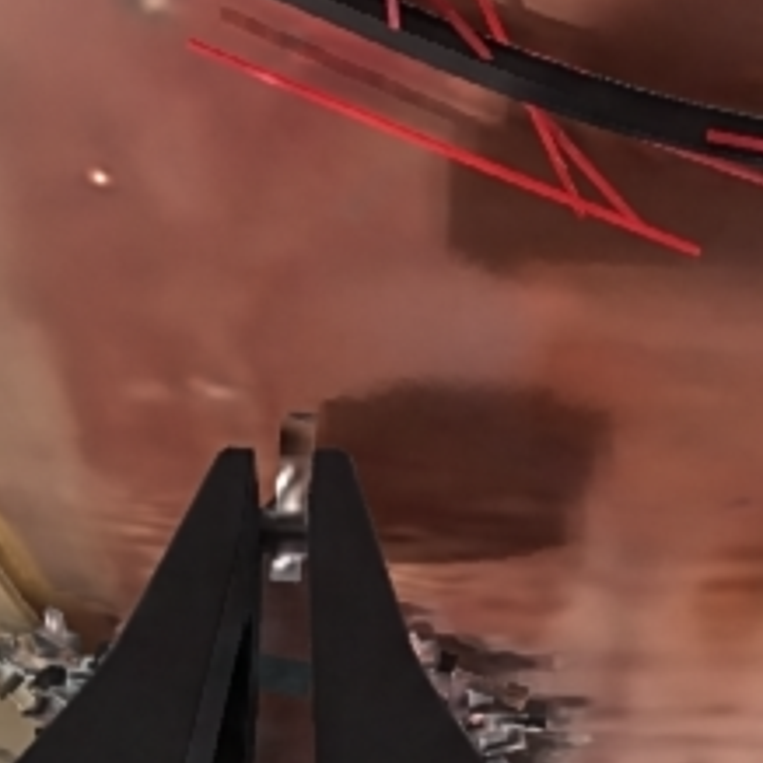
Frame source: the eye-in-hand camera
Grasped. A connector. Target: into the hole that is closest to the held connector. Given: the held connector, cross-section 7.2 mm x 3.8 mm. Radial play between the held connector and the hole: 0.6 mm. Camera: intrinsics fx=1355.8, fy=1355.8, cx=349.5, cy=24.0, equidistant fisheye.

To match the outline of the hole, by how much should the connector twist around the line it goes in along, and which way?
Clockwise, 6°.
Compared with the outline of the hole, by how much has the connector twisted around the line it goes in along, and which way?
Anticlockwise, 6°.
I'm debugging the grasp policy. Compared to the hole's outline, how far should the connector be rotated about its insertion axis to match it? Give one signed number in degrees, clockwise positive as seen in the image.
6°
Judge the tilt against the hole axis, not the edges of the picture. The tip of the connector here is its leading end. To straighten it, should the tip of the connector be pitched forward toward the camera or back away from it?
The tip should be pitched back away from the camera.
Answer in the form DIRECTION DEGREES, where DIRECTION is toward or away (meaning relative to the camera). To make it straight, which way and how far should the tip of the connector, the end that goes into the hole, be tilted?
away 18
